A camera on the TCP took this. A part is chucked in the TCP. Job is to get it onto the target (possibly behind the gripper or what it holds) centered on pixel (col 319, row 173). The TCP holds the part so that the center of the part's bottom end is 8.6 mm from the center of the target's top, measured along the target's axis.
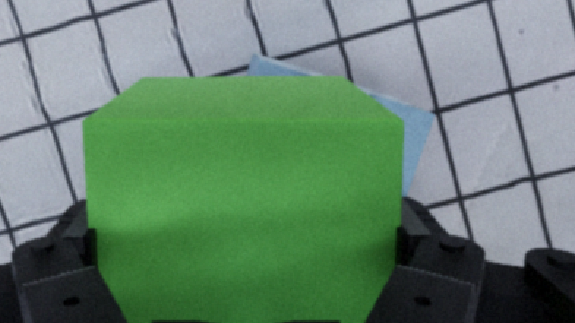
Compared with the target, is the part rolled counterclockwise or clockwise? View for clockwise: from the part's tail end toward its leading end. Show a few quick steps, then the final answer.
Across its leading end, its midline runs from [145, 171] to [341, 170]
Matched to the target, that would run from [149, 141] to [336, 200]
So it's rolled about 18° counterclockwise
Answer: Counterclockwise
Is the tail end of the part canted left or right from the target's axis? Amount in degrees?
2° left
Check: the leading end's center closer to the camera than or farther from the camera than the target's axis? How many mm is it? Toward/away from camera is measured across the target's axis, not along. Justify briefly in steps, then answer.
Leading end at [243, 171], target at [319, 173]
Gap along the axis ≈ 8.6 mm
Pushed straight on, it lands at [242, 165]
Its miss has a component of 32.8 px closer to the camera
Scale that way ≈ 2.58 px/mm
Offset = 32.8 / 2.58 = 12.7 mm
Answer: 12.7 mm closer
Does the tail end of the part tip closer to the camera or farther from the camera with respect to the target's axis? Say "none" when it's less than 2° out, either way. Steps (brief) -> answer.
Leading end at [243, 171]
50 mm back along its center line: [243, 230]
If it were straight, that would be at [246, 220]
The difference has a component of 8.0 px farther from the camera
At about 3.63 px/mm, that's 8.0 / 3.63 = 2.2 mm
Its tail end leans asin(2.2 / 50) = 3° that way, so its leading end points closer to the camera
Answer: Farther
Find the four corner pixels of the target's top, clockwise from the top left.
[259, 58], [437, 114], [377, 285], [204, 232]
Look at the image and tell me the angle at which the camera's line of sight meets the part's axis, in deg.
18
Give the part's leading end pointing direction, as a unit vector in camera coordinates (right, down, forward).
[0.03, -0.13, 0.99]
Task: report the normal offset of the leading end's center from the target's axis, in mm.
29.4
